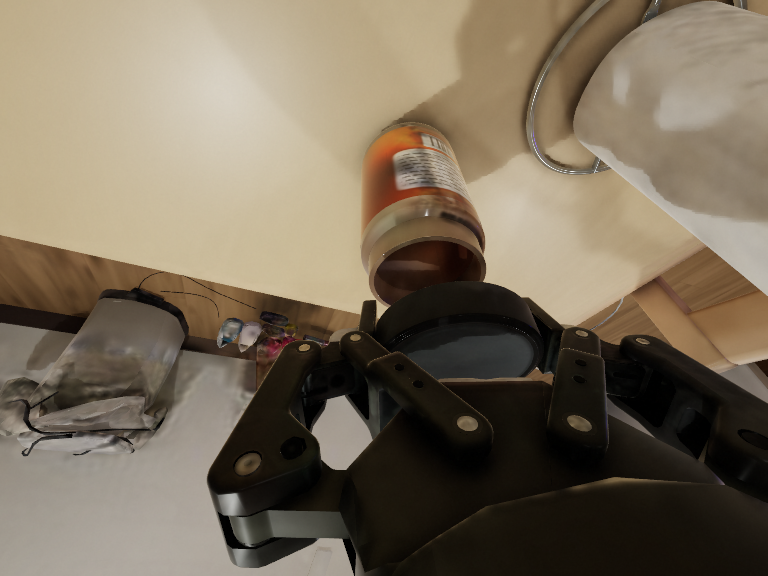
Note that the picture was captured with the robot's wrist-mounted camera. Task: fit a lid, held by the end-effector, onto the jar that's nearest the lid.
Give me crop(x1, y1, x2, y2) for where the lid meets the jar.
crop(330, 150, 610, 430)
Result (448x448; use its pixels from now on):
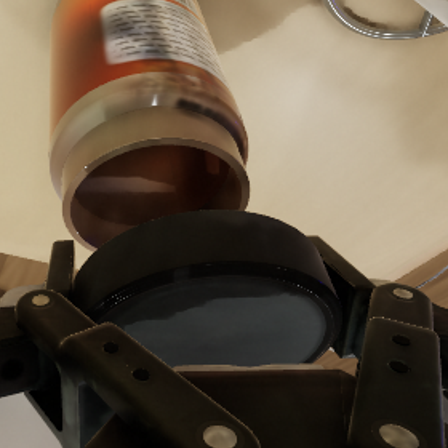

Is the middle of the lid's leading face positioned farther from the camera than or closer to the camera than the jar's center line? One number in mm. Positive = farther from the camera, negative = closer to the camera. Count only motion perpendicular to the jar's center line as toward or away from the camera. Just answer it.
-1.0

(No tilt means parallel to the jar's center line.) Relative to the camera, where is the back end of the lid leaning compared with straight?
Toward the camera

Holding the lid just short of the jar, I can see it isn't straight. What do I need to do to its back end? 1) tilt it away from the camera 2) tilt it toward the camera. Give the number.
1

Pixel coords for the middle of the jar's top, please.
[155, 209]

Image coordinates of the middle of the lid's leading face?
[193, 295]

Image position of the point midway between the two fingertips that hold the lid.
[178, 253]

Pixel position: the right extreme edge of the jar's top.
[251, 191]

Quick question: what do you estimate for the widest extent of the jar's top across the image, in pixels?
191 px

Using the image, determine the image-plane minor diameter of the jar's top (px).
123 px

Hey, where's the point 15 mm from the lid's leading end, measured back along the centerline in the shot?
[202, 339]

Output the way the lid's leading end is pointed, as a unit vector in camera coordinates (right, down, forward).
[-0.02, -0.72, 0.69]

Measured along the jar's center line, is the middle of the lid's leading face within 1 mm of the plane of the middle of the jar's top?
No

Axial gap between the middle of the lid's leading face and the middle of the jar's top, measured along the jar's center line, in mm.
37.0 mm

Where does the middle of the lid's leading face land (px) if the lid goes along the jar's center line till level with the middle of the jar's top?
[174, 204]
